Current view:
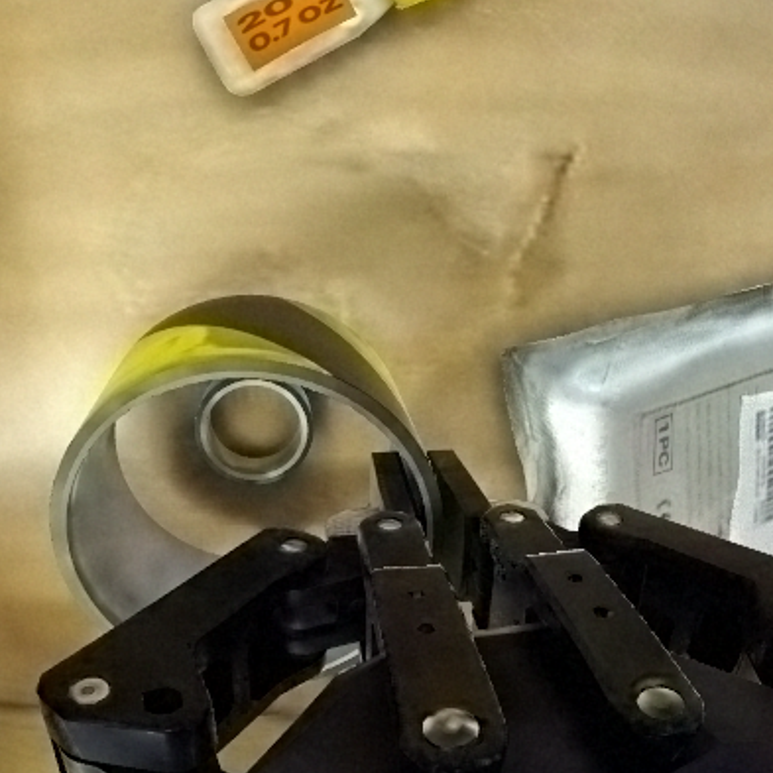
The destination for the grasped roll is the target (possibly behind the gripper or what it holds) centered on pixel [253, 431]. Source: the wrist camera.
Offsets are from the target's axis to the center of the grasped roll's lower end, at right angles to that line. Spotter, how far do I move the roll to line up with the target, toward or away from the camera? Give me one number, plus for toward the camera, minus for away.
+1.8 mm

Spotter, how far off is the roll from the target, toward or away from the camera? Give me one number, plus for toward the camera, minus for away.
-1.8 mm

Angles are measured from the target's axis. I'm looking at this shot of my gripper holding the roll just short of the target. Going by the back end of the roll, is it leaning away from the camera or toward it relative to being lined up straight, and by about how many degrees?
Away from the camera, 3°
